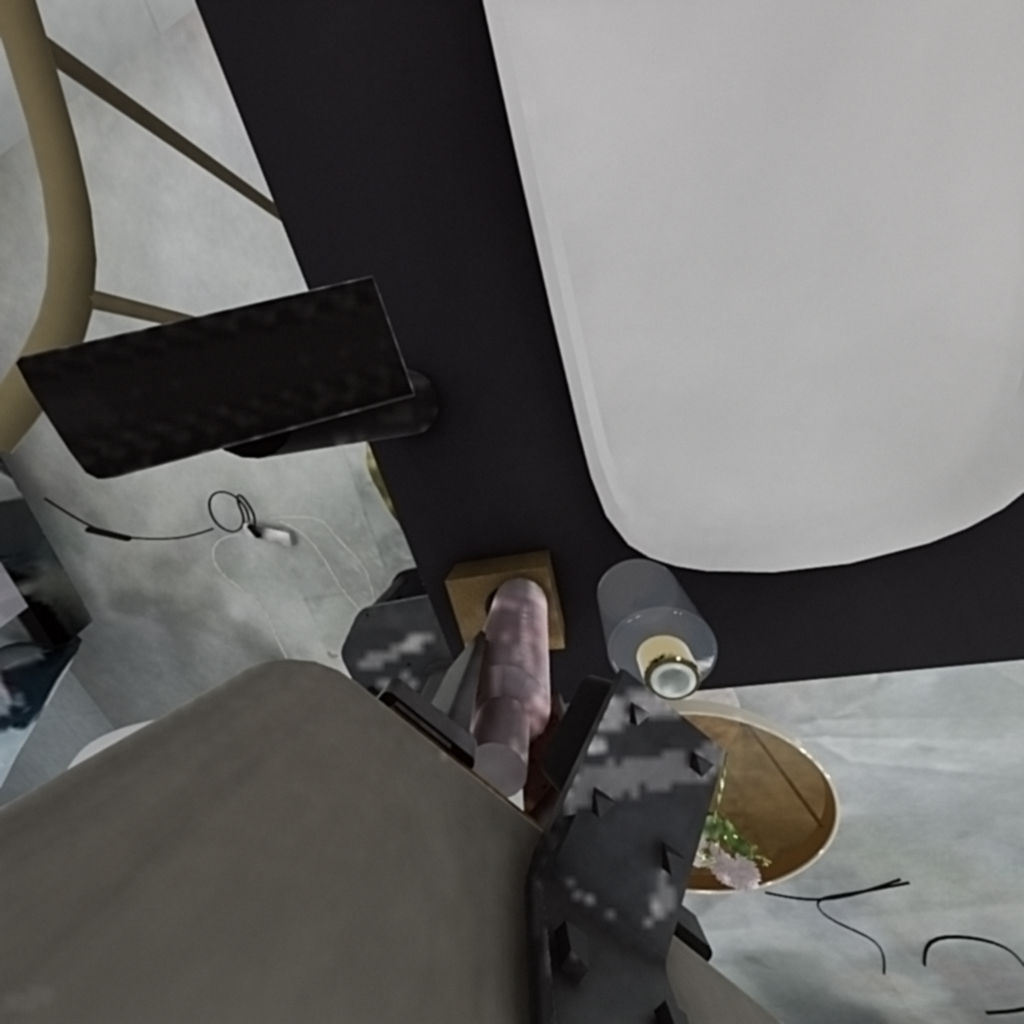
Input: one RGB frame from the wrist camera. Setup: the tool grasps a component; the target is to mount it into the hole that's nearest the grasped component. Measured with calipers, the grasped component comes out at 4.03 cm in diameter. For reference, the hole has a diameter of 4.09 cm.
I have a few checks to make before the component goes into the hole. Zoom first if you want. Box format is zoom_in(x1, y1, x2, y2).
zoom_in(410, 490, 760, 840)
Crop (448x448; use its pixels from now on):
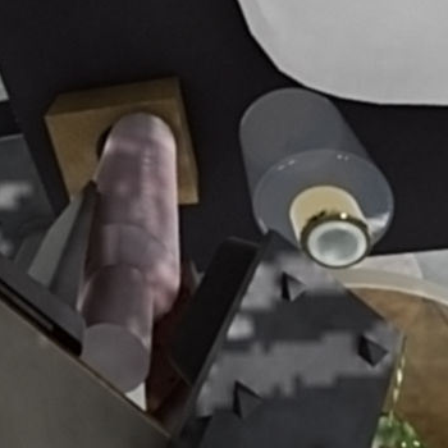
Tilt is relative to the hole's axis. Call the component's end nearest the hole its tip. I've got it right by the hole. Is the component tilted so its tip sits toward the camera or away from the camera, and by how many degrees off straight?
Tip away from the camera, 11°
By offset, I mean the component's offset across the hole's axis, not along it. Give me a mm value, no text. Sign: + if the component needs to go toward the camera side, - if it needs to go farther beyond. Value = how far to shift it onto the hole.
-11.7
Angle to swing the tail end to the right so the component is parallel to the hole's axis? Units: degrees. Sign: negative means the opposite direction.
-1
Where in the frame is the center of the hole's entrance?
(130, 153)
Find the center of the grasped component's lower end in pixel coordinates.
(141, 144)
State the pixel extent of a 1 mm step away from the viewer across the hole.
1.3
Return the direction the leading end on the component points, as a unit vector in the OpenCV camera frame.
[0.09, -0.13, 0.99]
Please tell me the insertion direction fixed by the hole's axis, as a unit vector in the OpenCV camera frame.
[0.14, -0.30, 0.94]
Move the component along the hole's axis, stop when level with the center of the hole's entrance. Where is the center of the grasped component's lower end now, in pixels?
(142, 139)
